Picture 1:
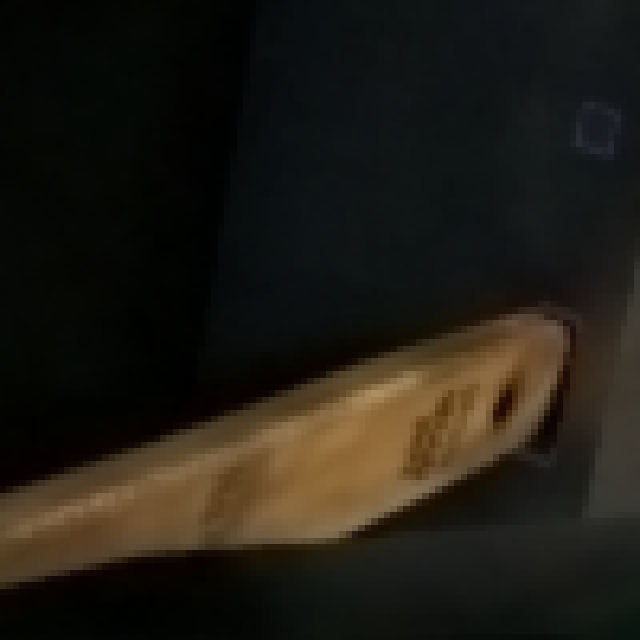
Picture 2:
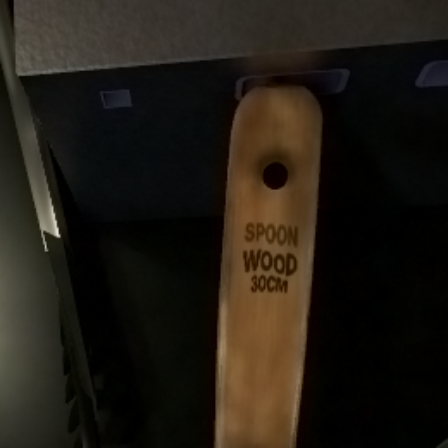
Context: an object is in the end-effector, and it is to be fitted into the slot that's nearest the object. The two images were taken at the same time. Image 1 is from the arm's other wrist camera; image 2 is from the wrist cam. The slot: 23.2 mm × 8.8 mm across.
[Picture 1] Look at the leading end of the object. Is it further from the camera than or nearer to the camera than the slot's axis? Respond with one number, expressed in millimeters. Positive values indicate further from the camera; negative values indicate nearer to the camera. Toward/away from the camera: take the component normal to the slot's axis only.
-1.2

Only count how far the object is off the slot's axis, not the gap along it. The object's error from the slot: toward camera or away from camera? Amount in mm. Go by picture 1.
Toward camera, 1.2 mm.

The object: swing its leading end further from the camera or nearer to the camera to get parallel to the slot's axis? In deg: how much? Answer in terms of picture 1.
Nearer, 11 degrees

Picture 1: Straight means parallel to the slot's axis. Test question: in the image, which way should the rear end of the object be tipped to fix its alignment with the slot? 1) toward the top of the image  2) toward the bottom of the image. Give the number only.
1

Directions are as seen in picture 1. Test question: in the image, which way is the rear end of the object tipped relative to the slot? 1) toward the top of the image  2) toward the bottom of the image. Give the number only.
2

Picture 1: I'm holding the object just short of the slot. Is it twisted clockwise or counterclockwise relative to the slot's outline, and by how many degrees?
Clockwise, 6 degrees.

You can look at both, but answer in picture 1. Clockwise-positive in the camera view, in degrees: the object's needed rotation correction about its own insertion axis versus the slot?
-6°
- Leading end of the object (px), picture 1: [542, 369]
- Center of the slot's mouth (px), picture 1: [544, 385]
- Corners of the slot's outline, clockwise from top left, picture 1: [536, 308], [580, 325], [551, 461], [509, 442]
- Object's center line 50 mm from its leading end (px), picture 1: [380, 439]
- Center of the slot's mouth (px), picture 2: [290, 85]
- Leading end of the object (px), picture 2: [278, 92]
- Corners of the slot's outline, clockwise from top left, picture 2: [243, 78], [344, 70], [336, 92], [240, 99]
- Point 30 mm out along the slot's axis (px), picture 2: [280, 229]
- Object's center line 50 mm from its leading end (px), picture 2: [264, 306]
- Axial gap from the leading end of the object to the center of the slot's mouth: 1.1 mm
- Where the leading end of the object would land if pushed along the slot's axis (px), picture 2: [278, 86]
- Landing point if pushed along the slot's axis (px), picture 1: [546, 368]
